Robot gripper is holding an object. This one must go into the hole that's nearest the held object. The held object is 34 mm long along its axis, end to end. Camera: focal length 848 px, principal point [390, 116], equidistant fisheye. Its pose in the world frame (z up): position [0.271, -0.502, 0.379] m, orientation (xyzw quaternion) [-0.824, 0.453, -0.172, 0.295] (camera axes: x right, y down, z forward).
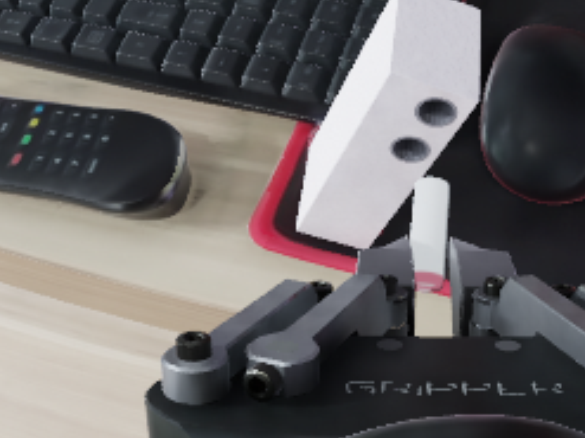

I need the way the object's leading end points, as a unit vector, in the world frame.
[0.88, 0.45, 0.11]
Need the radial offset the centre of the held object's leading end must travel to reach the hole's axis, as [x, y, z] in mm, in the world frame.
[-0.1, 0.1, 0.2]
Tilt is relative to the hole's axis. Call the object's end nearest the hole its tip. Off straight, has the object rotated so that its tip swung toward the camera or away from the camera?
Toward the camera
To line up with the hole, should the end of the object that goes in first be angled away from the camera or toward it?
away
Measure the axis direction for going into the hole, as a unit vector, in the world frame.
[0.89, 0.46, 0.00]
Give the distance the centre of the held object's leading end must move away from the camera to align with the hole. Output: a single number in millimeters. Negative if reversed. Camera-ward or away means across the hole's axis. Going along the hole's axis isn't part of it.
-0.2
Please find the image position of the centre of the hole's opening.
[436, 112]
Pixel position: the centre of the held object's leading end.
[432, 181]
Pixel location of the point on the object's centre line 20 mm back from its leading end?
[427, 245]
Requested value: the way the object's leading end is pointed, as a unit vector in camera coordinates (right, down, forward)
[0.09, -0.83, 0.55]
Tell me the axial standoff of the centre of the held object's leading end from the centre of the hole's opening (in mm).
25.8
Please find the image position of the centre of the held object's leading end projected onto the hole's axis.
[432, 181]
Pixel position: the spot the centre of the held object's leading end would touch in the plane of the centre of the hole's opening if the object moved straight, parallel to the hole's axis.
[436, 113]
